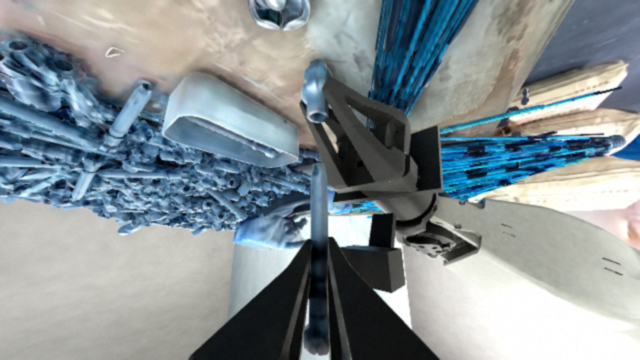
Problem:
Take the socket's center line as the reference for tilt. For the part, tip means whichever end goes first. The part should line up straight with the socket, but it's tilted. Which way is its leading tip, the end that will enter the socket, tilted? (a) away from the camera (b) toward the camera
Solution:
b
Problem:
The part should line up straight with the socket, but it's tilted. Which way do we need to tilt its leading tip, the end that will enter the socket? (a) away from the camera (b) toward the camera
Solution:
a
